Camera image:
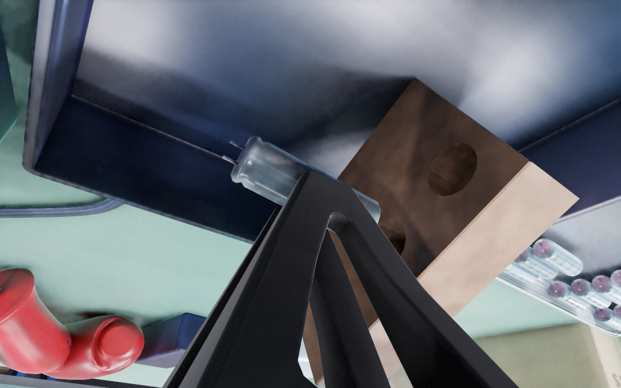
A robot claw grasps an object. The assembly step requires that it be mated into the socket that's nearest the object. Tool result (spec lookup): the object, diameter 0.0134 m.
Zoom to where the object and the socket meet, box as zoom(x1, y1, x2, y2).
zoom(110, 18, 480, 388)
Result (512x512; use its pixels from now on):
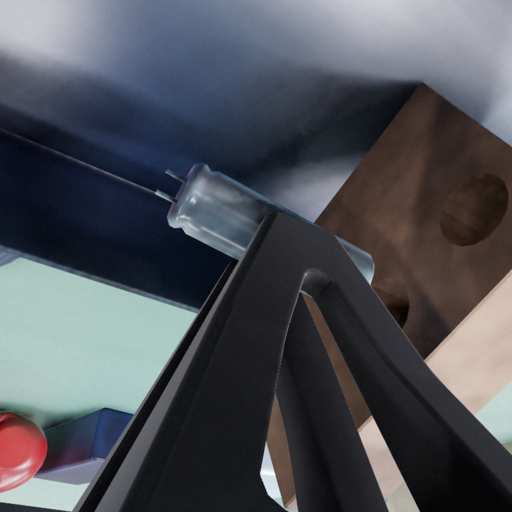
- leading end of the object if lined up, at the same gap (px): (328, 289)
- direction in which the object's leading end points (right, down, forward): [0.85, 0.45, 0.26]
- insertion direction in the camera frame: [0.79, 0.36, 0.49]
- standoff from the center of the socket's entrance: 16.6 mm
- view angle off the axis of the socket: 48°
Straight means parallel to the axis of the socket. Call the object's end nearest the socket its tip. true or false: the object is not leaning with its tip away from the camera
true
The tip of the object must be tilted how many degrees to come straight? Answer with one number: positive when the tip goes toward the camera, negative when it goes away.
-14°
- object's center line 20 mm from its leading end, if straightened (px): (280, 249)
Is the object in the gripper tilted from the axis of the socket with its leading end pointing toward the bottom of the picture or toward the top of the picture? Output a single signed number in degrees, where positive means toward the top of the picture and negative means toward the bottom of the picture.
-3
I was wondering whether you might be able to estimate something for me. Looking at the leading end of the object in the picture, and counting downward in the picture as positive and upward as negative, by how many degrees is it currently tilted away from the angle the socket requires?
+3°
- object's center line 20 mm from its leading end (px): (274, 240)
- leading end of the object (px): (356, 283)
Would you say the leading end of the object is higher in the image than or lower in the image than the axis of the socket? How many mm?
3.6 mm higher
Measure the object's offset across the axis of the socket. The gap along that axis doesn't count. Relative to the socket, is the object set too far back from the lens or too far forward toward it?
Too far forward toward the lens, 8.4 mm.
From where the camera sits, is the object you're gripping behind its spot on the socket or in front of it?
In front
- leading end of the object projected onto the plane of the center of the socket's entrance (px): (410, 308)
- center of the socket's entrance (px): (380, 312)
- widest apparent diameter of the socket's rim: 73 px
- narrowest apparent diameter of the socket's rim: 49 px
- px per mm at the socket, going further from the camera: 2.9
